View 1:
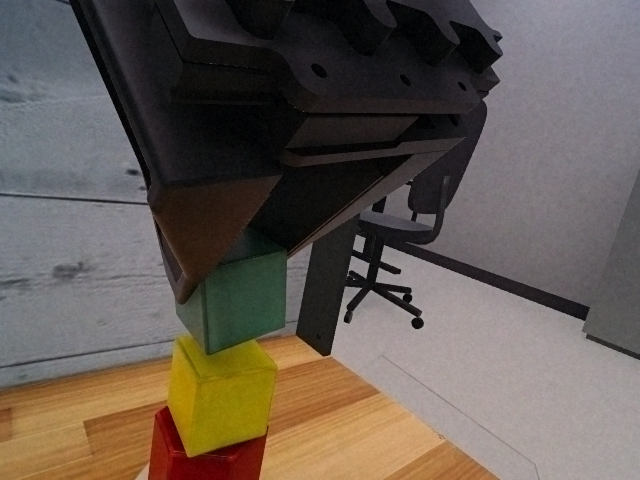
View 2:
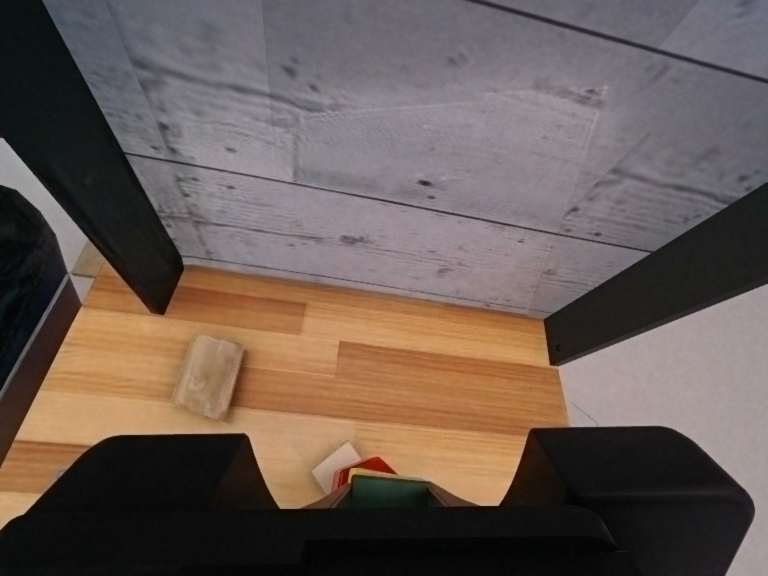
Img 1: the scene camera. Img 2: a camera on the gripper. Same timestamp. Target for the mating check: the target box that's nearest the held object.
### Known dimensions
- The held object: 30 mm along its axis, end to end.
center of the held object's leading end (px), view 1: (230, 321)
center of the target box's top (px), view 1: (226, 350)
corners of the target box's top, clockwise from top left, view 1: (175, 335), (247, 327), (279, 365), (198, 380)
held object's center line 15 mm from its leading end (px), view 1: (228, 283)
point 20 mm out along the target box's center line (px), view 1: (234, 298)
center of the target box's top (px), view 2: (382, 509)
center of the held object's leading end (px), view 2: (387, 512)
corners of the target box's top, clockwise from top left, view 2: (358, 467), (417, 479), (408, 554), (344, 543)
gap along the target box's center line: 11.3 mm
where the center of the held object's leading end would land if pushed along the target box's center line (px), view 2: (382, 509)
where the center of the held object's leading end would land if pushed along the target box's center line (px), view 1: (226, 350)
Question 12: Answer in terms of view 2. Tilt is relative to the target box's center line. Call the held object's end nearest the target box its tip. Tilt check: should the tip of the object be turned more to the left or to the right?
left
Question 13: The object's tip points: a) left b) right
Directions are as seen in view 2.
b
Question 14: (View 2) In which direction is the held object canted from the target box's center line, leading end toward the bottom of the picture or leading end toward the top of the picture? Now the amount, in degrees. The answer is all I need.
1 degree up
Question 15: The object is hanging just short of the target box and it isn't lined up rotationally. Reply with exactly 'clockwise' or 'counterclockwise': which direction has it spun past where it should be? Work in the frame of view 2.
counterclockwise
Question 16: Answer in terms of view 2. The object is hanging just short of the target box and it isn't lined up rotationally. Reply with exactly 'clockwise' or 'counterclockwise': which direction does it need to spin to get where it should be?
clockwise
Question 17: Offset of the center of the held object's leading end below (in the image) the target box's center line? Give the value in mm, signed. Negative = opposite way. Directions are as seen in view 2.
0.2
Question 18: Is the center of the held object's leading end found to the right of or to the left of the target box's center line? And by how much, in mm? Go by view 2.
0.2 mm left
